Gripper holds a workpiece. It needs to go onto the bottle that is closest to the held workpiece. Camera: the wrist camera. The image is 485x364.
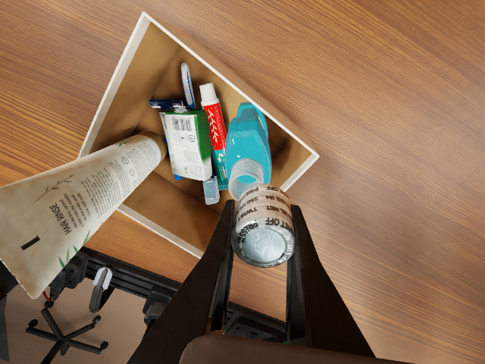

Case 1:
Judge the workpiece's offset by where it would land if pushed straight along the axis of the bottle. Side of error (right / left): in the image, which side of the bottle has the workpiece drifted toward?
Right
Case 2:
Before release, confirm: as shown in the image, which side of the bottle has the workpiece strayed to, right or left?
Right
